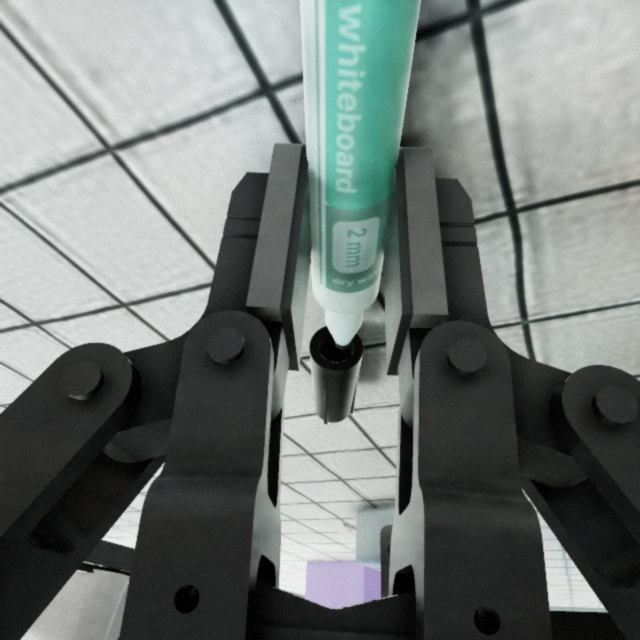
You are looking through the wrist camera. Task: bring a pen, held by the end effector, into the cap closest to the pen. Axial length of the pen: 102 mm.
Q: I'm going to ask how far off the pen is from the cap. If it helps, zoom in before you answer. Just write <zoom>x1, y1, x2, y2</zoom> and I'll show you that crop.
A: <zoom>270, 270, 380, 380</zoom>
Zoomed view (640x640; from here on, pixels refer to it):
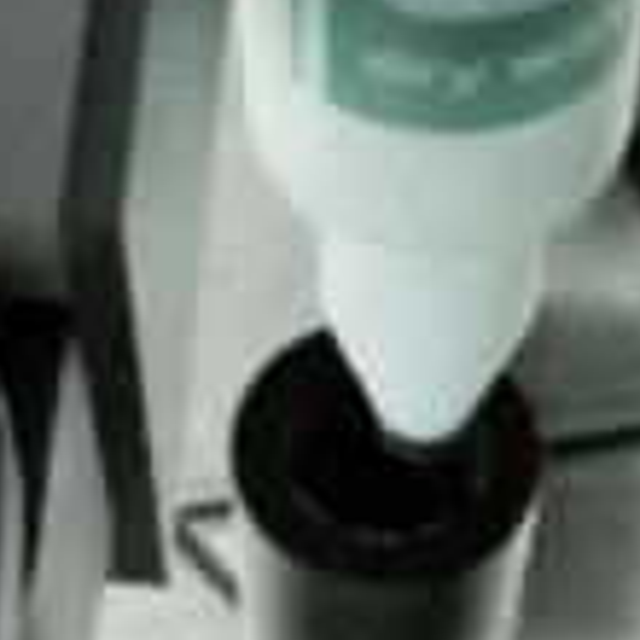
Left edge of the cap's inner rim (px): (284, 438)
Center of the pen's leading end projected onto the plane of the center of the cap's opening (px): (419, 452)
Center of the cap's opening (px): (386, 445)
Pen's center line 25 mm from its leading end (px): (436, 133)
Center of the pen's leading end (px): (421, 430)
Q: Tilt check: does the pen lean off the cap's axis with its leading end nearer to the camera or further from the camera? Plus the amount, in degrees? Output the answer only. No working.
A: Further, 1°
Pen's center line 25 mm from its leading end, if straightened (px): (445, 126)
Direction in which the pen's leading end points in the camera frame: [0.01, 0.54, 0.84]
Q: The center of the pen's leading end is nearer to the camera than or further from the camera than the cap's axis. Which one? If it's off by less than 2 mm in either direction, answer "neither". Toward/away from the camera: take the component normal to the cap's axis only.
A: neither
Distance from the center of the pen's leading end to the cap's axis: 2 mm
